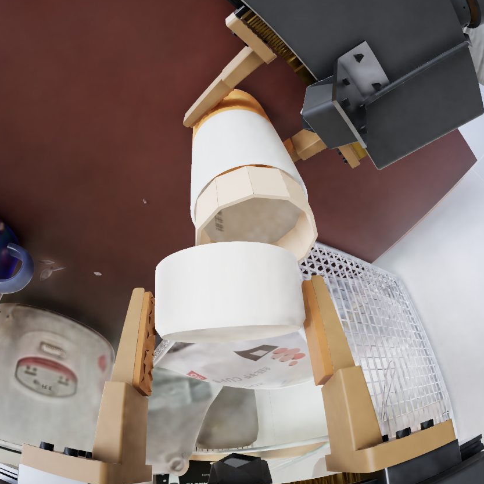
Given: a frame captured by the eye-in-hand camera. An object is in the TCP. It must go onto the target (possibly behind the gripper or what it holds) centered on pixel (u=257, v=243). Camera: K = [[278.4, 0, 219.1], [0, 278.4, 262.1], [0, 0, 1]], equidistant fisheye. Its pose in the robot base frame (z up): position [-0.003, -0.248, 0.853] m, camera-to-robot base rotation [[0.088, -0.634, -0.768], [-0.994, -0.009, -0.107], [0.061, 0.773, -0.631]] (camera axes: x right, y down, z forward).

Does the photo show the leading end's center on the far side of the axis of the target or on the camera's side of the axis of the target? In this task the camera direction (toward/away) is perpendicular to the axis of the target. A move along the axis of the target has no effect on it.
Far side
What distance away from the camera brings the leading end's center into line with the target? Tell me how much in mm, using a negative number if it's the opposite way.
-2
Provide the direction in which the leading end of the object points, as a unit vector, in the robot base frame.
[0.31, 0.03, -0.95]
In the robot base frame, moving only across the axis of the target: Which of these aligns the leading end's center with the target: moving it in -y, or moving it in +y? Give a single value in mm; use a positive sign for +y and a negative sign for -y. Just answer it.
-12
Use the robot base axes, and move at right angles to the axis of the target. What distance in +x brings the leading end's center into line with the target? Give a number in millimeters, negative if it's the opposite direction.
5
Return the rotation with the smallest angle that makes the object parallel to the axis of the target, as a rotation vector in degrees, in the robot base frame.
[-2, 18, 0]
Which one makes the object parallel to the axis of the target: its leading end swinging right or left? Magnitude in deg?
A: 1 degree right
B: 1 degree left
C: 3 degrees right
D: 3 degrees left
D
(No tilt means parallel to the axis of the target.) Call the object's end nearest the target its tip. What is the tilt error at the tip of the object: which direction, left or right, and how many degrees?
Right, 3°
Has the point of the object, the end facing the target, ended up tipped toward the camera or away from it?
Toward the camera
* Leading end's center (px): [226, 272]
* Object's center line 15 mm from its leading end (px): [229, 312]
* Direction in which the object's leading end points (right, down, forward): [-0.06, -0.93, 0.36]
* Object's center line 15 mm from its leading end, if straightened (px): [230, 307]
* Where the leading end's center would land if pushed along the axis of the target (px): [224, 251]
